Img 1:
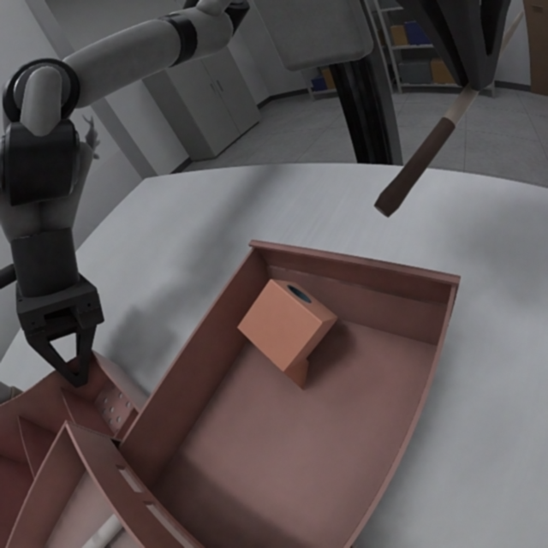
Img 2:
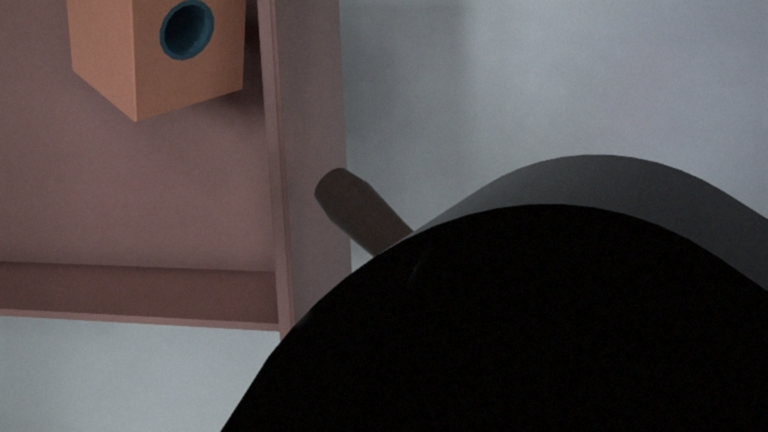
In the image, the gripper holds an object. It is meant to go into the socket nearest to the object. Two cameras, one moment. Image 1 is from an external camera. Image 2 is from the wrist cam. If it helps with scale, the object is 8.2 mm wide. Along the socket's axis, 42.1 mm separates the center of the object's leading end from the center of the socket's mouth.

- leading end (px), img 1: (381, 211)
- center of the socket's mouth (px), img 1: (299, 293)
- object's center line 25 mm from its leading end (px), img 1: (420, 160)
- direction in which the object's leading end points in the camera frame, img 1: [-0.60, 0.75, 0.28]
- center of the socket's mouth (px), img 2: (187, 30)
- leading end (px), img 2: (331, 185)
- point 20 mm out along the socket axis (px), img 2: (256, 78)
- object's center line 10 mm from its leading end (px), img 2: (372, 223)
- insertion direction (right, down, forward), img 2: [-0.69, -0.50, 0.53]
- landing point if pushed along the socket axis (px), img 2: (179, 72)
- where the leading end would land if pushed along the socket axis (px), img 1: (313, 307)

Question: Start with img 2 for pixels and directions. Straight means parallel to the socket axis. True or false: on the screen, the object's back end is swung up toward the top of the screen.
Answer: False

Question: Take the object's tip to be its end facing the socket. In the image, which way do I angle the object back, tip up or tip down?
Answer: Tip down

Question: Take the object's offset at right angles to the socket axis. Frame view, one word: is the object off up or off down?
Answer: down

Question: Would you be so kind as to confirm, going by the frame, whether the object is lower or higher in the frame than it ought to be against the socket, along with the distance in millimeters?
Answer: Lower, 7 mm

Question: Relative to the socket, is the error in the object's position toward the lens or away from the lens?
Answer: Away from the lens

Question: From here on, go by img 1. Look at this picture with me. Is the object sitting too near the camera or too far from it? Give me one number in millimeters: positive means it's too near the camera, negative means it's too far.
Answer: +4 mm

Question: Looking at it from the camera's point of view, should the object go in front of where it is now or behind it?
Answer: behind

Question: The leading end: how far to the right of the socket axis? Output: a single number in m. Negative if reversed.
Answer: 0.007

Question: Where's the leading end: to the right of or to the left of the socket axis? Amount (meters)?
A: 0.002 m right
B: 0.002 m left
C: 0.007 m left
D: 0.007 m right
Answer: D
